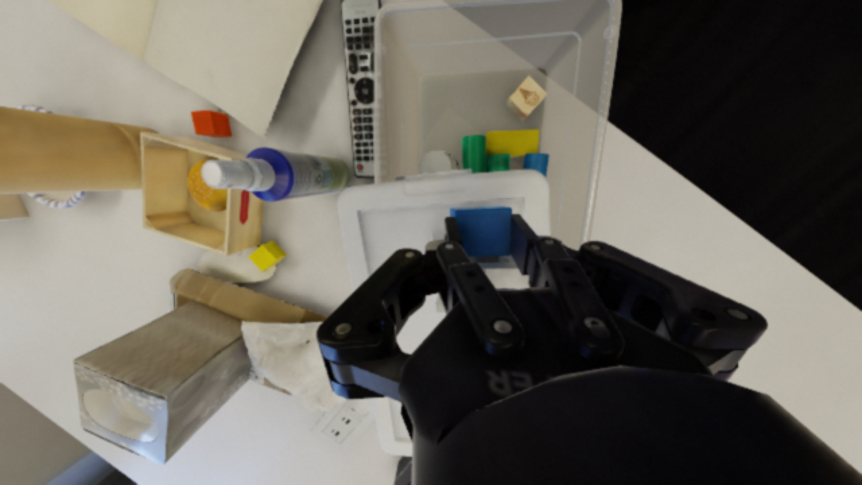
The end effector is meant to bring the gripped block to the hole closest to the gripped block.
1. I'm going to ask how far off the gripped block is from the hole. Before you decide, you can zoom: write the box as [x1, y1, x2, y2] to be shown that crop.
[410, 170, 550, 310]
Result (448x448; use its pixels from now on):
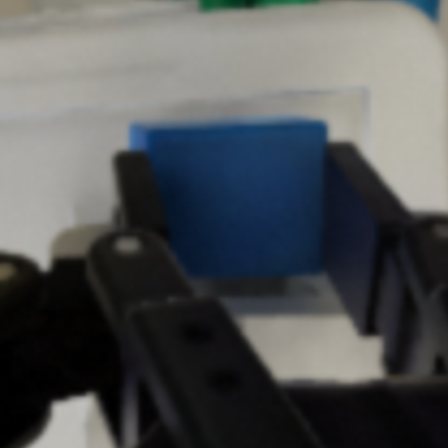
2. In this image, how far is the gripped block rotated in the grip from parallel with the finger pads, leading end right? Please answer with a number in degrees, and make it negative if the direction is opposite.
0
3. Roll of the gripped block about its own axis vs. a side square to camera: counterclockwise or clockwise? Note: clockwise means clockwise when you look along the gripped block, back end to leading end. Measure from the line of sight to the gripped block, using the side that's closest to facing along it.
Counterclockwise
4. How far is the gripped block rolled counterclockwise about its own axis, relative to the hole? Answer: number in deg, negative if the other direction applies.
0
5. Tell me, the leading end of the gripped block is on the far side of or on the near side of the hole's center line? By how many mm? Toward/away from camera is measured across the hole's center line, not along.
Hard to tell from this view: somewhere between 8.0 mm to the near side and 5.0 mm to the far side. A closer look or another angle would help.
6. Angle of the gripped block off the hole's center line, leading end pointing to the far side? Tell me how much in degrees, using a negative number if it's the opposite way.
-1
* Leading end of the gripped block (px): (223, 268)
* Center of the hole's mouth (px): (220, 283)
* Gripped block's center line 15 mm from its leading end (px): (223, 195)
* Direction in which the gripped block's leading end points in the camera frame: [0.03, 0.98, 0.21]
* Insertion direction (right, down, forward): [0.01, 0.97, 0.24]
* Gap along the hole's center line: 3.9 mm
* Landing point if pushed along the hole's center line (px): (222, 286)
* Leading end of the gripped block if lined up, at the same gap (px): (221, 265)
